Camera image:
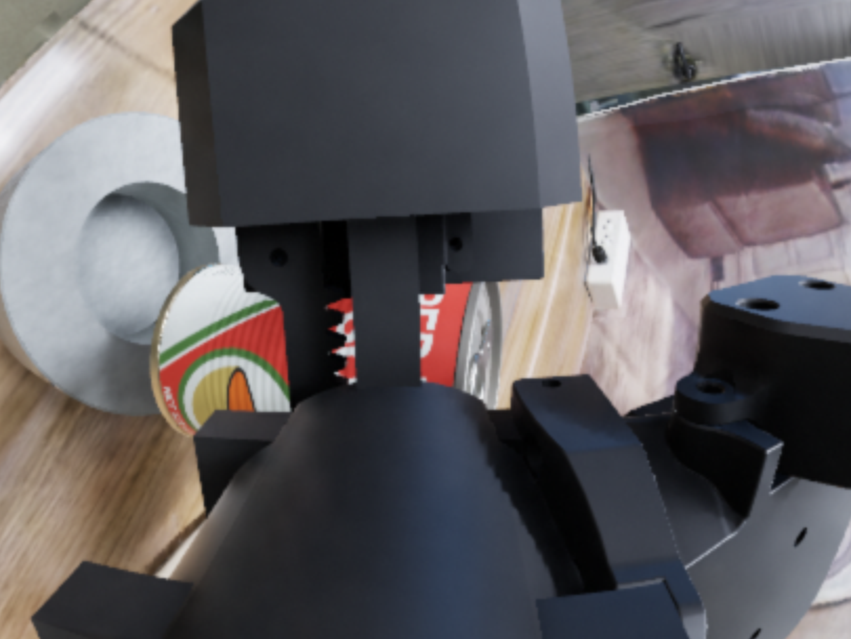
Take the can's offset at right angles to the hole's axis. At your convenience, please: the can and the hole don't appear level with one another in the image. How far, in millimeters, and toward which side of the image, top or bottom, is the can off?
Toward the bottom, 33.4 mm
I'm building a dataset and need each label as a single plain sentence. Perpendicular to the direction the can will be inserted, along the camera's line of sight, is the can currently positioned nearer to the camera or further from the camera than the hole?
It is positioned further from the camera.
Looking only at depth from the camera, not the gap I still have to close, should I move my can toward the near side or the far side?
Toward the near side.
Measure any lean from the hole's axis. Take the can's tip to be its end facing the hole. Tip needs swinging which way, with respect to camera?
Away from the camera.
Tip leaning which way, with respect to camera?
Toward the camera.
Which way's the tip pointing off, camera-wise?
Toward the camera.
